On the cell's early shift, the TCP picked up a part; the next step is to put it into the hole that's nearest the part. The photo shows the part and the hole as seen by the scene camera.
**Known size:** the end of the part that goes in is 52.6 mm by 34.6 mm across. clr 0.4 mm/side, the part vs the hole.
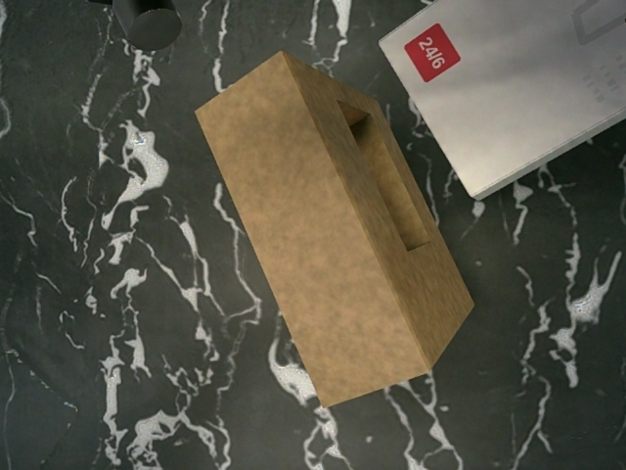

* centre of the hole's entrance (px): [387, 175]
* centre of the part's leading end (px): [431, 127]
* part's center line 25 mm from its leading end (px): [505, 79]
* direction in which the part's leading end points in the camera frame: [-0.81, 0.49, 0.32]
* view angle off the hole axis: 76.2 deg
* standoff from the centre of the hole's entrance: 0.0214 m
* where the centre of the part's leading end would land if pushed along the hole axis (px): [371, 159]
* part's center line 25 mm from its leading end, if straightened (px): [508, 84]

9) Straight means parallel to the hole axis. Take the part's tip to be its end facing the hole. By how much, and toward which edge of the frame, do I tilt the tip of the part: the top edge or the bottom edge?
3.9° toward the top edge

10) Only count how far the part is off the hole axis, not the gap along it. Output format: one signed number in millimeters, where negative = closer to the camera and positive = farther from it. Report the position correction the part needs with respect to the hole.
8.2

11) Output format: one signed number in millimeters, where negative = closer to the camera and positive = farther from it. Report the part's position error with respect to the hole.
-8.2

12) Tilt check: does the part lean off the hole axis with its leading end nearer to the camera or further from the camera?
nearer

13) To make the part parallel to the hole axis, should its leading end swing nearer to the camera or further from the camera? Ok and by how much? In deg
5.5 deg further
